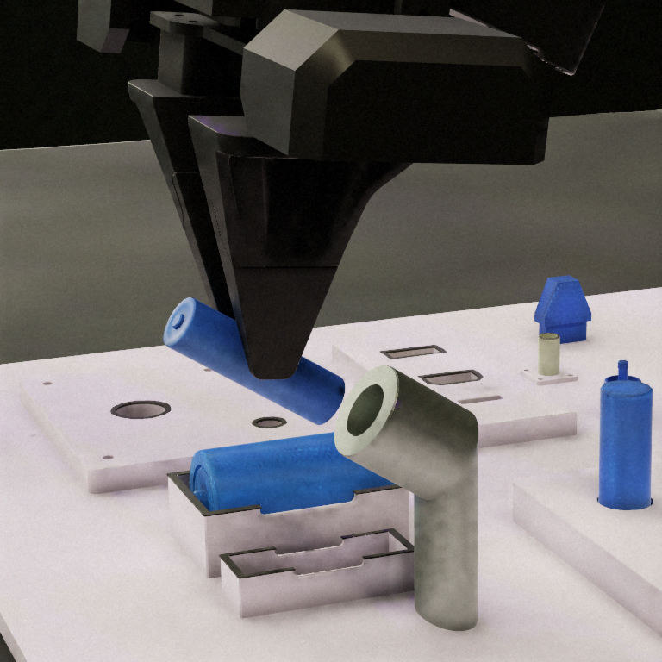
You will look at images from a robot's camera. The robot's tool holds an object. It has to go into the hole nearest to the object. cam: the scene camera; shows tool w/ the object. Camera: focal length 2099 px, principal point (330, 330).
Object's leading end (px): (330, 401)
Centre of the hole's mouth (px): (365, 410)
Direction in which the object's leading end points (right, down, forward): [0.78, 0.43, 0.45]
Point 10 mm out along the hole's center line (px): (336, 394)
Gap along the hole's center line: 12 mm
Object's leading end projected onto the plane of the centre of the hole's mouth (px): (363, 420)
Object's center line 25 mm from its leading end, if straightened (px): (255, 361)

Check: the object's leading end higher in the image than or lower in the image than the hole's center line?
Lower

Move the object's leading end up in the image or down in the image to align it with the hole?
Up

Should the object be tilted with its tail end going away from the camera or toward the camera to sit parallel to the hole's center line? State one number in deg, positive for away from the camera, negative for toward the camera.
1

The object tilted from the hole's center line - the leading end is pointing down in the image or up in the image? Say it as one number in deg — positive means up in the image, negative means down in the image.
1

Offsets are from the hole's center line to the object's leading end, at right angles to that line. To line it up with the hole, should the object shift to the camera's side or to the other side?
the other side
